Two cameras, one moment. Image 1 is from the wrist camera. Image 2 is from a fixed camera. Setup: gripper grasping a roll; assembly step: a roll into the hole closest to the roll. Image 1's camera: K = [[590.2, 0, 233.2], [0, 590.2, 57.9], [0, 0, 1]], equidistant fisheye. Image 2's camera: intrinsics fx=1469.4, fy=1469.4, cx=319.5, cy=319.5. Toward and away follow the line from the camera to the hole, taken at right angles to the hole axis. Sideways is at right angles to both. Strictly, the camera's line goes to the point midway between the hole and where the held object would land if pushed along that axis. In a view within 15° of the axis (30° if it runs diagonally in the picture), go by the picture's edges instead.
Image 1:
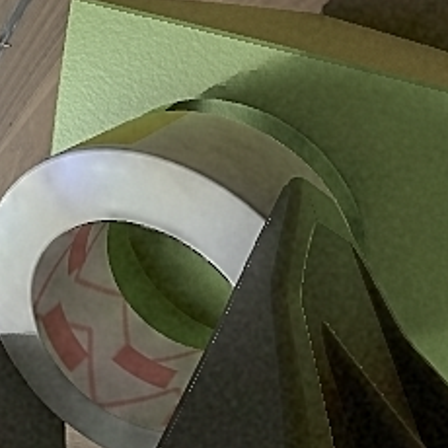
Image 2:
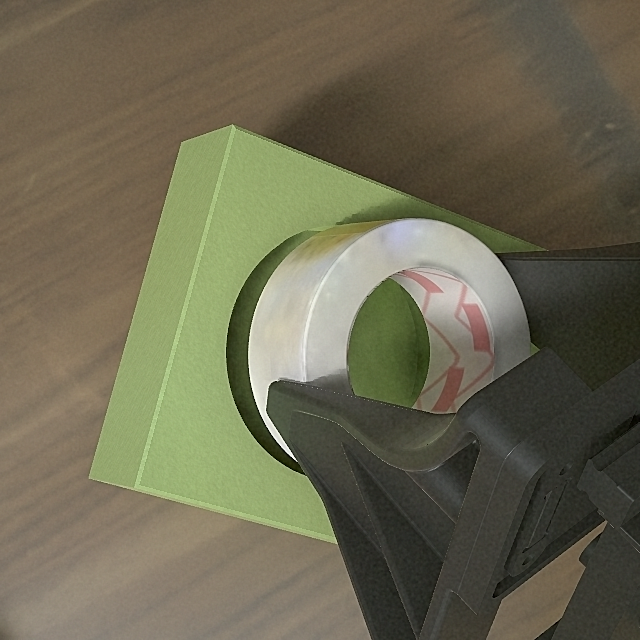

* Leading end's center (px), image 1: (197, 266)
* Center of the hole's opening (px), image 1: (214, 248)
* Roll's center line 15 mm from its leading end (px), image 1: (167, 301)
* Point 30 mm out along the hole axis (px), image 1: (150, 310)
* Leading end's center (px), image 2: (361, 352)
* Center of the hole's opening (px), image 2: (342, 352)
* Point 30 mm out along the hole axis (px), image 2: (401, 352)
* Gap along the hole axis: 10 mm
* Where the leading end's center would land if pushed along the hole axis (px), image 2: (343, 352)
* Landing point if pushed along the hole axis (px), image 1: (215, 248)
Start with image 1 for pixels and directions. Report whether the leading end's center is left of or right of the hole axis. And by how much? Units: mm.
0 mm
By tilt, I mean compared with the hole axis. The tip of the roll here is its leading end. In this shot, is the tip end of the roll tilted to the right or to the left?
It's tilted to the left.
